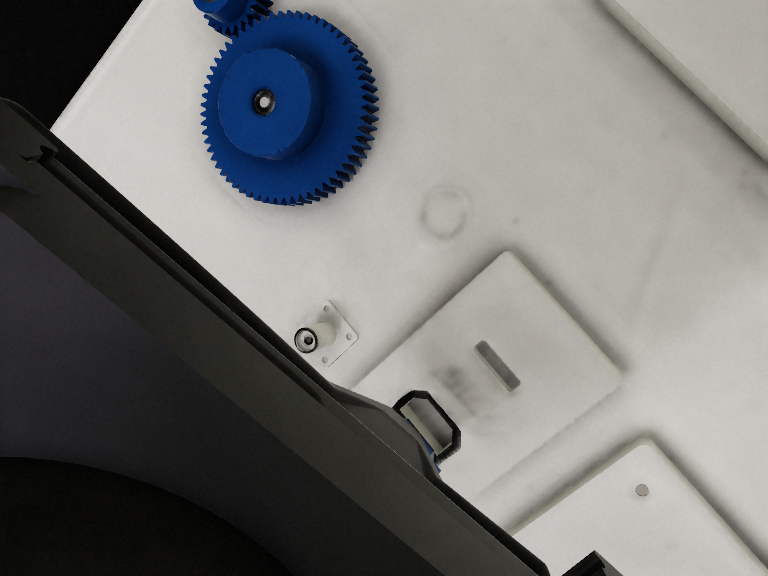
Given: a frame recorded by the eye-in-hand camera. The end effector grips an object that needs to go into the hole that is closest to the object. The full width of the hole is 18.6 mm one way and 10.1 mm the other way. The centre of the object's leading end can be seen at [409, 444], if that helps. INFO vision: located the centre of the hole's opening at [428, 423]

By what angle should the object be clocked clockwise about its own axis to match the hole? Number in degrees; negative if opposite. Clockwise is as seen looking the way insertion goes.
0
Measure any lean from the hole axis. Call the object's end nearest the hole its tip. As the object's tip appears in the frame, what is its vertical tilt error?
Tip tilted down
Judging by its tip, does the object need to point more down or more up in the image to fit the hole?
up
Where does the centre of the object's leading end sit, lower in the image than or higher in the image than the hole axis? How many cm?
Lower, 0.01 cm
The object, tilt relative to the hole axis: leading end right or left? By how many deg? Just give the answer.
Left, 4°
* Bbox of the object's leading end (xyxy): [378, 416, 434, 476]
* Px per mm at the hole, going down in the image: 3.1
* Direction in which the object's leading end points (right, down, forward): [0.29, 0.02, 0.96]
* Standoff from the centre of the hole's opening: 2.07 cm
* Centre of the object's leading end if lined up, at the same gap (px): [407, 443]
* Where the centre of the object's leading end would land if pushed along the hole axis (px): [430, 424]
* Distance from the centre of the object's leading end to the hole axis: 0.06 cm
